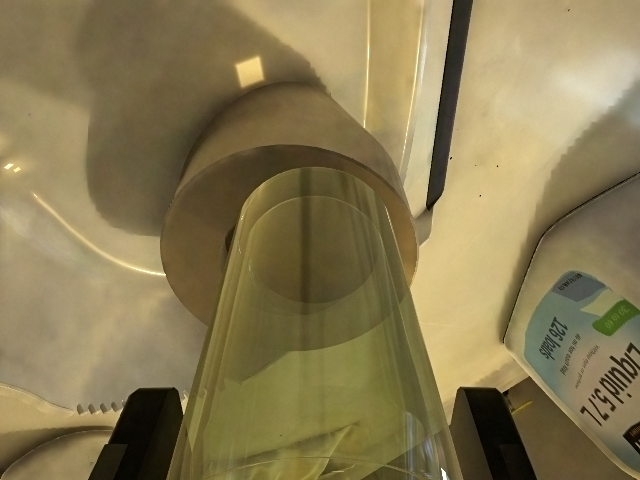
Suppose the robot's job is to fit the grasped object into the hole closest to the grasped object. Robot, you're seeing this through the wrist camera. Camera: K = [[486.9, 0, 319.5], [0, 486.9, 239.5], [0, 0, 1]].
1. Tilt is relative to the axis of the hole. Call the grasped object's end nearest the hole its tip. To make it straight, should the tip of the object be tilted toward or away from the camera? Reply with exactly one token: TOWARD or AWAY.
TOWARD

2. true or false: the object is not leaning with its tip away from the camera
false

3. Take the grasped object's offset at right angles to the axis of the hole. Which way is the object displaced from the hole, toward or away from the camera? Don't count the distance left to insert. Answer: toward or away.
toward

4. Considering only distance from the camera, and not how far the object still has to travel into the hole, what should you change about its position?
Move it farther from the camera

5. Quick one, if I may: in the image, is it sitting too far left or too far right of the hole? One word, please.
right

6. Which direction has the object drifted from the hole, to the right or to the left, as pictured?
It has drifted to the right.
